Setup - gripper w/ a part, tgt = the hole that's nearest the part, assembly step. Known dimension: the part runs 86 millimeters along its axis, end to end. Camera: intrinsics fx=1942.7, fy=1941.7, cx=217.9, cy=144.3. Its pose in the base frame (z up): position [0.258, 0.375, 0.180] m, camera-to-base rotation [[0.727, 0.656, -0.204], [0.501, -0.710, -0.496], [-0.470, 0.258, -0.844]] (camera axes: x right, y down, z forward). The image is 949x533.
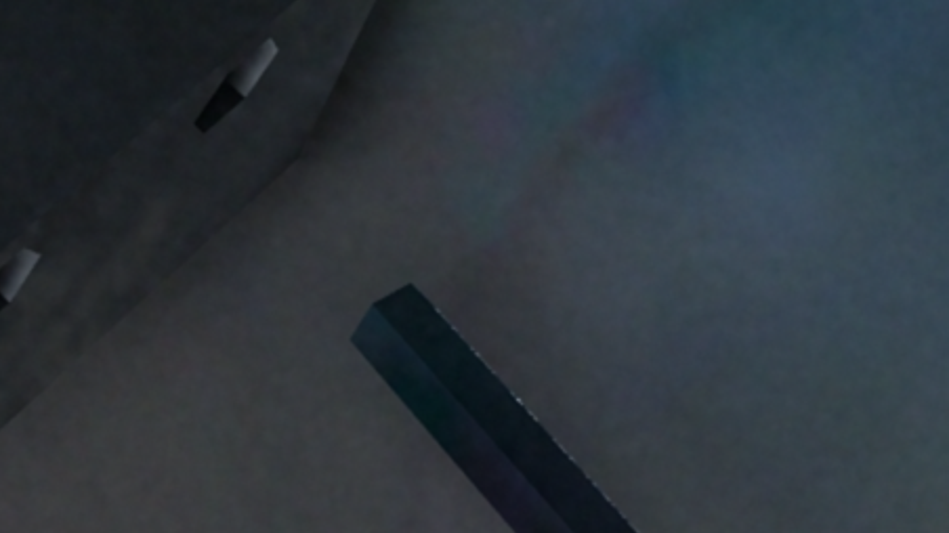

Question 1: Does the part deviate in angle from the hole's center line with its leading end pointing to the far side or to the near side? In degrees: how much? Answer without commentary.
21° to the far side
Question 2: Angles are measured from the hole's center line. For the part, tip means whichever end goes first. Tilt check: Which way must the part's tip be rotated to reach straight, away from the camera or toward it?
The tip must be rotated 21° toward the camera.
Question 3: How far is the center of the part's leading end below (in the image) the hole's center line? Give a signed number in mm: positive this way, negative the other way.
+5.9
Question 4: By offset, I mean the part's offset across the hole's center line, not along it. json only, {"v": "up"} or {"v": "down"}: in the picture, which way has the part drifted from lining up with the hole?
{"v": "down"}
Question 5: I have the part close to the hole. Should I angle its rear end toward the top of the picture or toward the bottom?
Top
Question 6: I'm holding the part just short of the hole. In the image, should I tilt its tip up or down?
Down
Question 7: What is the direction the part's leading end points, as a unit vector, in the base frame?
[-0.93, -0.09, -0.35]
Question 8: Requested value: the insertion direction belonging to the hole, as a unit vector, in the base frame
[-1.00, 0.00, 0.00]
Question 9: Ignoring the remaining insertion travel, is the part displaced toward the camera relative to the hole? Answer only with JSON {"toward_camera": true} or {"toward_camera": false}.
{"toward_camera": false}
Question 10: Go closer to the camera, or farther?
Closer.
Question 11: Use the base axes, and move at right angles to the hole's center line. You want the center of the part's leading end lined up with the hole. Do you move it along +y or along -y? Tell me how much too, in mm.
6.6 mm +y
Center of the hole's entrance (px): [236, 86]
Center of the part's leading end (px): [388, 317]
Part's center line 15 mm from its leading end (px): [502, 448]
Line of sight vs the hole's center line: 77°
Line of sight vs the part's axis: 65°
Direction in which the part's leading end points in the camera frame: [-0.56, -0.64, 0.53]
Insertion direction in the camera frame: [-0.73, -0.66, 0.20]
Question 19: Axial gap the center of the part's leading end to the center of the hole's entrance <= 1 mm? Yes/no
No
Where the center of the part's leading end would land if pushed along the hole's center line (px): [195, 143]
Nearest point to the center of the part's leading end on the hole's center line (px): [434, 262]
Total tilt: 21°
